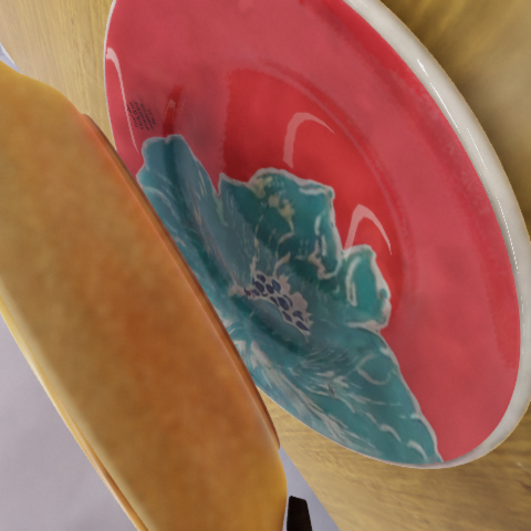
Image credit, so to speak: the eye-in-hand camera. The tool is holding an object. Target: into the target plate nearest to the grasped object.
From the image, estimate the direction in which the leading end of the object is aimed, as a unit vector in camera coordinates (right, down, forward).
[0.86, -0.50, 0.08]
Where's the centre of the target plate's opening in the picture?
(232,245)
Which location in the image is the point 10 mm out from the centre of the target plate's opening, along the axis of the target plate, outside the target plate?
(214,255)
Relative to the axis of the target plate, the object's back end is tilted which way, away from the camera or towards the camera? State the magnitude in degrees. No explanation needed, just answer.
away, 13°
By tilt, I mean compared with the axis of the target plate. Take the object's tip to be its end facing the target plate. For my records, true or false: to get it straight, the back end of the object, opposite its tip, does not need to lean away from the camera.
True
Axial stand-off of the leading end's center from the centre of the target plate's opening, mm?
33 mm
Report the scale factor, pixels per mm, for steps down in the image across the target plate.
2.3
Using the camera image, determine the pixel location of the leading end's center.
(177,279)
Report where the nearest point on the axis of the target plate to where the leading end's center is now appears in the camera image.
(170,282)
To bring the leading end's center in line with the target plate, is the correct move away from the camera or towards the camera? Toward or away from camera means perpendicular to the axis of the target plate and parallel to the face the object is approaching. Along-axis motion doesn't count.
away
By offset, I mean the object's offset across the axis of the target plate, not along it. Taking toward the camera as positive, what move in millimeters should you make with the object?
-10 mm
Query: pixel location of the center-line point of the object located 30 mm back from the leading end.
(110,318)
